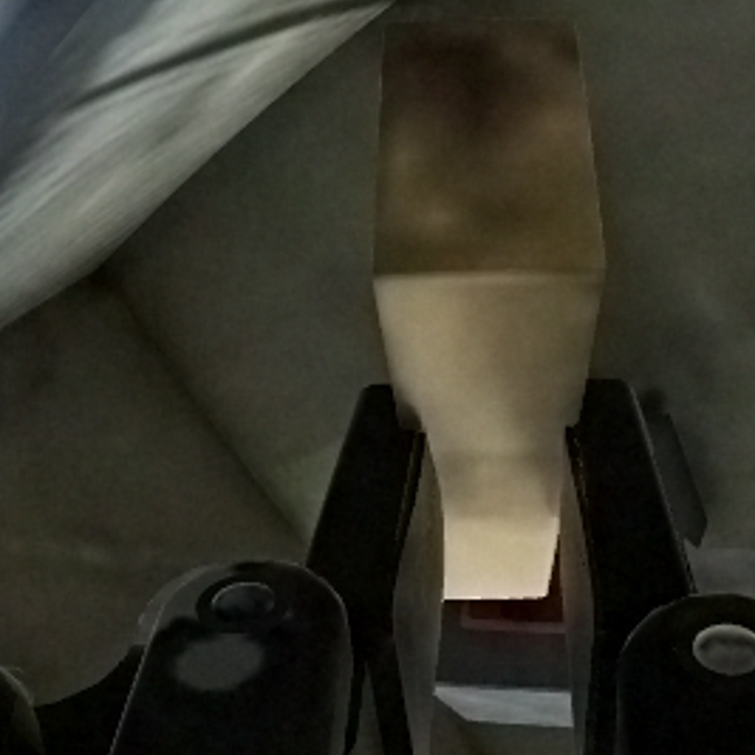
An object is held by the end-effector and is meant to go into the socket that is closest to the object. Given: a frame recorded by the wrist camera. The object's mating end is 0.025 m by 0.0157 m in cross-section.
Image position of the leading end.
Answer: [487, 514]

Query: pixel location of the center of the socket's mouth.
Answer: [528, 545]

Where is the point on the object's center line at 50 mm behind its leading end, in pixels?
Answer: [471, 319]

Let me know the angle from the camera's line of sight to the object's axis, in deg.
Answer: 21°

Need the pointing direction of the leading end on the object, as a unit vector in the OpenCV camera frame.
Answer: [0.01, 0.40, 0.92]

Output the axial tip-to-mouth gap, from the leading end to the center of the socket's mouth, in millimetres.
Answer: 23.5 mm

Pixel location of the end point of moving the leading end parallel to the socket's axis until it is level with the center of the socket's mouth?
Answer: [533, 578]

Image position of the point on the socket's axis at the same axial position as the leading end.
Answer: [482, 476]

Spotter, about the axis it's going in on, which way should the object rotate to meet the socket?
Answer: Clockwise

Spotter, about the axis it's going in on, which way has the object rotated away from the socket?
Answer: Counterclockwise

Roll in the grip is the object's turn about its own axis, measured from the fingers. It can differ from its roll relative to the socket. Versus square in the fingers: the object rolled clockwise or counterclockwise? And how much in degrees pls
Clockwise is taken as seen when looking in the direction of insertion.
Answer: Counterclockwise, 2°

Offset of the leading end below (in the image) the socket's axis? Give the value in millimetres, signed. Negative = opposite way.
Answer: 6.0

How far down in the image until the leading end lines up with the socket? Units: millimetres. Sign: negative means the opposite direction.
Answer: -6.0

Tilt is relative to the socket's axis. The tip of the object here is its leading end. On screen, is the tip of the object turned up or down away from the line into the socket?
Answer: up

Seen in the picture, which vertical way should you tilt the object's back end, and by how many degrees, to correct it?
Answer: Up, 6°

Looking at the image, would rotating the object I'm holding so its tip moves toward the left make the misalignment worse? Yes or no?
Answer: Yes

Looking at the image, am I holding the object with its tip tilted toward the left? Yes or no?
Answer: Yes
